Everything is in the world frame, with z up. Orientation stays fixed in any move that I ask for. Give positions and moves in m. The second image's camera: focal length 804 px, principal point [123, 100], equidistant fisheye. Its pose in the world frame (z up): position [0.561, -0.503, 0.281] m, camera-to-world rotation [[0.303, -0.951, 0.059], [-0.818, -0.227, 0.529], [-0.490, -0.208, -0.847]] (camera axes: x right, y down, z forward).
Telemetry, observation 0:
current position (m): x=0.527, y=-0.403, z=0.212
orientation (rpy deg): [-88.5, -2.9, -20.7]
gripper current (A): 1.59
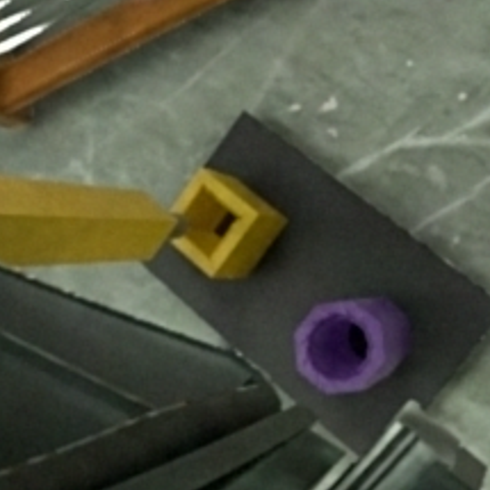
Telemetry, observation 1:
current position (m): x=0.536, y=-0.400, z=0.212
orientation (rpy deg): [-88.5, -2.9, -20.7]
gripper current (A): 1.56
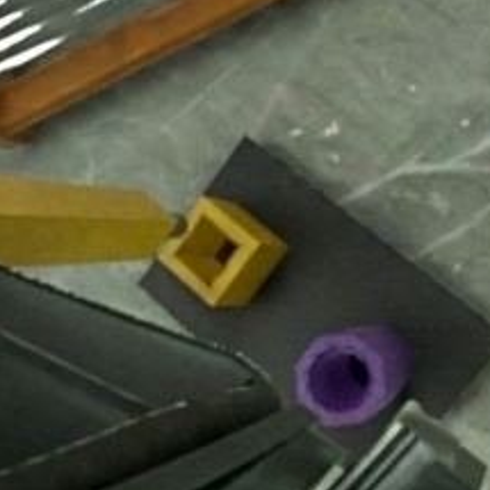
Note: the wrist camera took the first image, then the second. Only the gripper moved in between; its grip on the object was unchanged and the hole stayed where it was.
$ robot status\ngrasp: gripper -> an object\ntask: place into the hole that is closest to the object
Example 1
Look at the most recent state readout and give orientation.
[-88.5, -2.9, -20.7]

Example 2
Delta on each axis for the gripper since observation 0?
x=0.009, y=0.003, z=0.000

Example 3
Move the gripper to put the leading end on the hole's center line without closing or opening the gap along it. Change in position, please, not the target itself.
x=-0.006, y=-0.002, z=0.000

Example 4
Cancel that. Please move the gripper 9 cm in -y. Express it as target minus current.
x=0.000, y=-0.090, z=0.000
